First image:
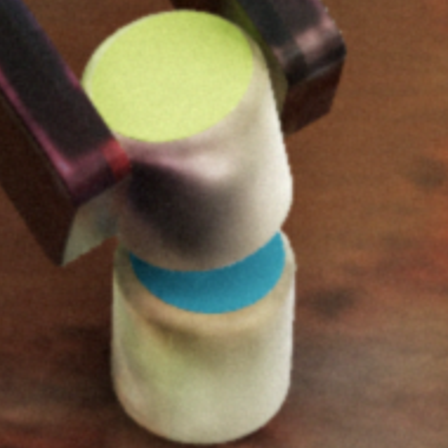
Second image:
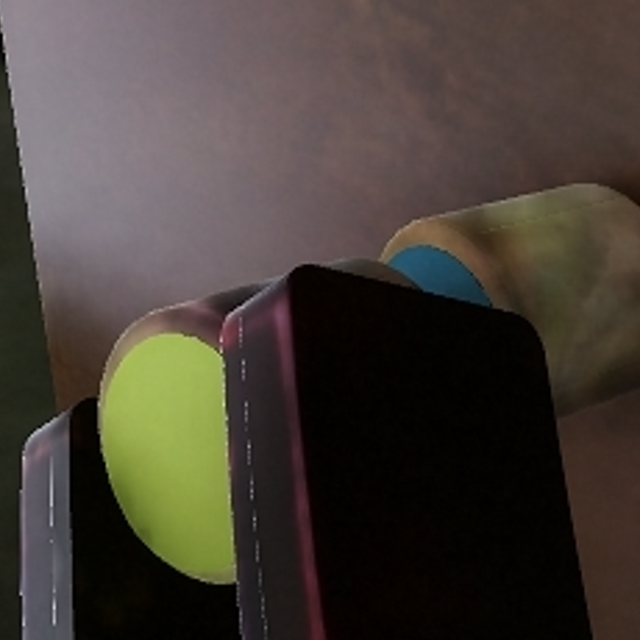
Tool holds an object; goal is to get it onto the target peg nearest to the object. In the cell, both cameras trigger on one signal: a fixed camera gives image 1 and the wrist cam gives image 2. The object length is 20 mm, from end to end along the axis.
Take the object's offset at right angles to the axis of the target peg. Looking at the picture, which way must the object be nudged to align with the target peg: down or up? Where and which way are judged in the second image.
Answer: Up

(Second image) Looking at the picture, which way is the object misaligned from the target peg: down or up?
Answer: Down

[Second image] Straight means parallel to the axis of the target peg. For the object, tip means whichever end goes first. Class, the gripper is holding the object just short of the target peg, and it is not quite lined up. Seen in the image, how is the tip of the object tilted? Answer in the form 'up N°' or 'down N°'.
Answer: up 2°

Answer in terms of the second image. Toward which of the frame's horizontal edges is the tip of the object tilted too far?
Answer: Toward the top edge

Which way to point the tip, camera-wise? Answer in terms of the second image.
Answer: Toward the camera.
